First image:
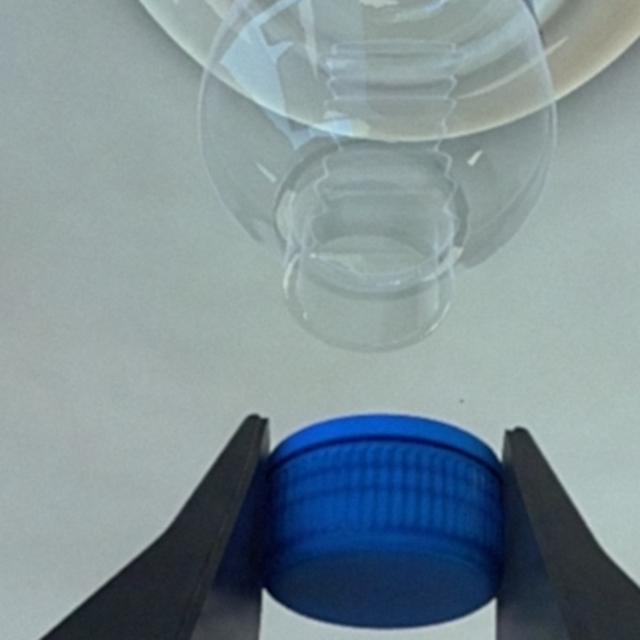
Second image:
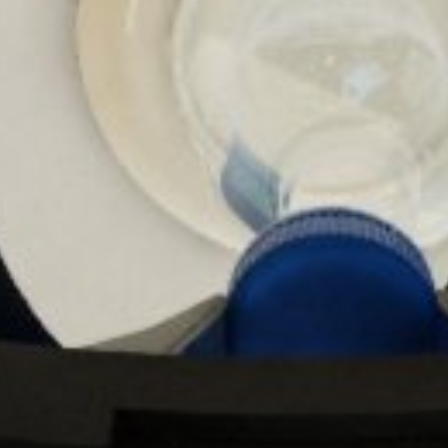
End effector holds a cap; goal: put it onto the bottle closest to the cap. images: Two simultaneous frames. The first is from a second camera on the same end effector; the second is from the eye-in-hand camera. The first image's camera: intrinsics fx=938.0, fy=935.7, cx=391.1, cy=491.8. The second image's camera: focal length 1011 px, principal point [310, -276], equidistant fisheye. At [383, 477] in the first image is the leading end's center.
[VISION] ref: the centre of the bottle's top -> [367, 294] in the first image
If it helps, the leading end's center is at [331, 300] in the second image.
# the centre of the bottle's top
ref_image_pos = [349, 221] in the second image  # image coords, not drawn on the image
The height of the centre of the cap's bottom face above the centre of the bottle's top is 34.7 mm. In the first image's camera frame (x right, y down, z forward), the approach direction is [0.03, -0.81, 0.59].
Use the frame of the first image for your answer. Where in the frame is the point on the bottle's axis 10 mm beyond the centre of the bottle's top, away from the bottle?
[364, 340]
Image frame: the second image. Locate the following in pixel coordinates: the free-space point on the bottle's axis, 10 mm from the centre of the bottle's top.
[351, 242]
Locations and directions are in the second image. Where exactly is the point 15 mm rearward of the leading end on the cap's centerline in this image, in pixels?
[330, 333]
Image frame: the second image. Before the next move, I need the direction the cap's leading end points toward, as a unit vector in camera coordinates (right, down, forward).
[0.03, 0.23, 0.97]
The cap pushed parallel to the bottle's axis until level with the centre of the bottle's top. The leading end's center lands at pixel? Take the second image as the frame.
[328, 217]
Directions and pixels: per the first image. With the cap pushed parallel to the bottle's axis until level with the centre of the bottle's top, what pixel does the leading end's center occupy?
[391, 299]
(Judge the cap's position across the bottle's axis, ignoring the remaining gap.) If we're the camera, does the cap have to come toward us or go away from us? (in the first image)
toward us
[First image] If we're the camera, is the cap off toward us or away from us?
away from us
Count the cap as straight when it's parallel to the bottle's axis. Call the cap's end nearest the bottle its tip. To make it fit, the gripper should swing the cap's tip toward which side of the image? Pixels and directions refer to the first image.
Right
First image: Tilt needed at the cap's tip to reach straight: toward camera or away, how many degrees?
Away, 8°
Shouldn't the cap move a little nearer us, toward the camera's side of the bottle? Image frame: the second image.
No
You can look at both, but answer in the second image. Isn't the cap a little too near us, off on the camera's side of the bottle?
Yes
